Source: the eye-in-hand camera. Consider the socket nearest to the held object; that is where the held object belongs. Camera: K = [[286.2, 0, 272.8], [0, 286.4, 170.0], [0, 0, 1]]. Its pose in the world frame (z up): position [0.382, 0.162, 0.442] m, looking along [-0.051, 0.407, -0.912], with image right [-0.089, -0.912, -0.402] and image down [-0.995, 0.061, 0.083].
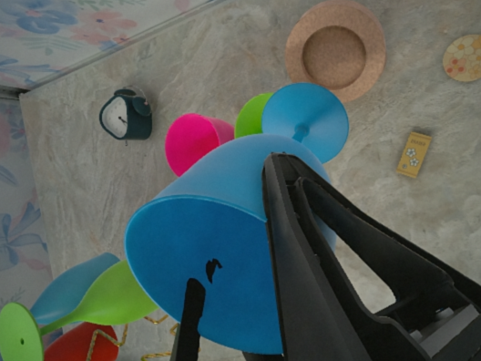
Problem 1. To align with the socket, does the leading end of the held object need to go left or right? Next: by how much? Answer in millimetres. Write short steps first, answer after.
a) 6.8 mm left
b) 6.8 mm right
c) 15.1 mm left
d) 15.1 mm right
Leading end at (303, 127), socket at (332, 60)
Gap along the axis ≈ 151.5 mm
Pushed straight in, it lands at (327, 57)
Its miss has a component of 5.6 px left
Scale that way ≈ 0.82 px/mm
Offset = 5.6 / 0.82 = 6.8 mm
Final answer: b

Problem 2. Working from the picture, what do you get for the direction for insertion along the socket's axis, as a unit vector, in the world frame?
[0.60, 0.00, -0.80]

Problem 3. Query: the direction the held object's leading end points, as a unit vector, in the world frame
[0.41, 0.05, -0.91]

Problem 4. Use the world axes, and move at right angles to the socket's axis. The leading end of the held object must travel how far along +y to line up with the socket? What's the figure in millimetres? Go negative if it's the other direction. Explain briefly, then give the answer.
Move right ≈ 6.9 mm, along [-0.39, -0.87, -0.29]
Move farther from the camera ≈ 1.6 mm, along [-0.70, 0.49, -0.53]
y: 6.9 × -0.87 + 1.6 × 0.49 = -5.2 mm
Final answer: -5.2

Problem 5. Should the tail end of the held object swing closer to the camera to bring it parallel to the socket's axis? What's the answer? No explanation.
no

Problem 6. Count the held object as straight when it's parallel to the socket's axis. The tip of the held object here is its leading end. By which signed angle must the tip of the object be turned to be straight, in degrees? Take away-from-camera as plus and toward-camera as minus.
-13°
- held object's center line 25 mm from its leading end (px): (297, 138)
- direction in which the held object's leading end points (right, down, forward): [0.28, -0.48, 0.83]
